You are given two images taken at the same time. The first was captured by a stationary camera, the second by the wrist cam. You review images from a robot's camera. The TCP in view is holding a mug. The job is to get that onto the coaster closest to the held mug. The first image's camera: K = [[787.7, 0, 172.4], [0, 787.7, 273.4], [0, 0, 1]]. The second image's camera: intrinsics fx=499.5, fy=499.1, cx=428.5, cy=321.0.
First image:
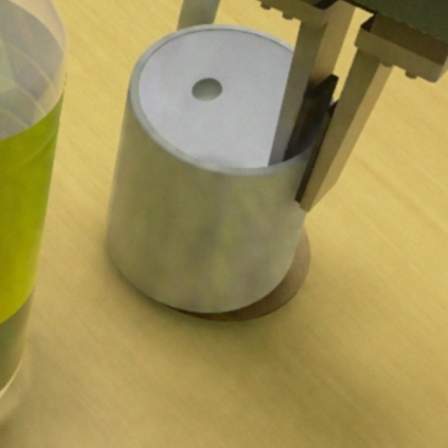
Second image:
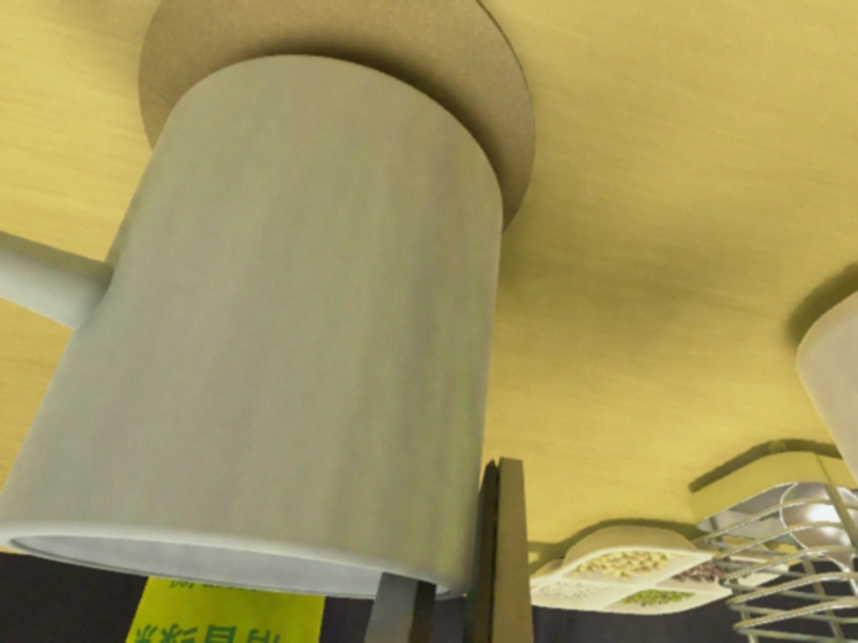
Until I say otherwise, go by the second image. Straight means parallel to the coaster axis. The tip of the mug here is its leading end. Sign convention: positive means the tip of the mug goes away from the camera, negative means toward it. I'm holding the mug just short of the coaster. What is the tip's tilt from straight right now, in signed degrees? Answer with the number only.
-8
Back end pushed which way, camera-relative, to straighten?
Toward the camera.
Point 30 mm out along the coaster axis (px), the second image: x=324, y=237
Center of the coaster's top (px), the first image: x=211, y=230
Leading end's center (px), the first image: x=200, y=231
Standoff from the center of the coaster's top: 7 mm
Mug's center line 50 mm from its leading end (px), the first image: x=217, y=161
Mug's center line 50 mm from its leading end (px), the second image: x=297, y=377
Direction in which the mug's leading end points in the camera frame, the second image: [0.08, -0.84, 0.54]
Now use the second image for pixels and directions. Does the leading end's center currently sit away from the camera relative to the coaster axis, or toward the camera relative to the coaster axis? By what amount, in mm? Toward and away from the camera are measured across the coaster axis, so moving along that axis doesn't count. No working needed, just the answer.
Away, 11 mm
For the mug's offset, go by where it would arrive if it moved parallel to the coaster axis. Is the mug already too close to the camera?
No
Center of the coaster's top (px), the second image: x=342, y=164
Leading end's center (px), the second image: x=338, y=212
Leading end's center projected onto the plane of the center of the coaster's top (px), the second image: x=341, y=197
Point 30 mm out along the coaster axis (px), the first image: x=228, y=188
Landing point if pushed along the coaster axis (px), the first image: x=196, y=240
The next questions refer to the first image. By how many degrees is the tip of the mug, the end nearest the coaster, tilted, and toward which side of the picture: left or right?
5° to the right
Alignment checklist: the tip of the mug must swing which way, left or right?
left
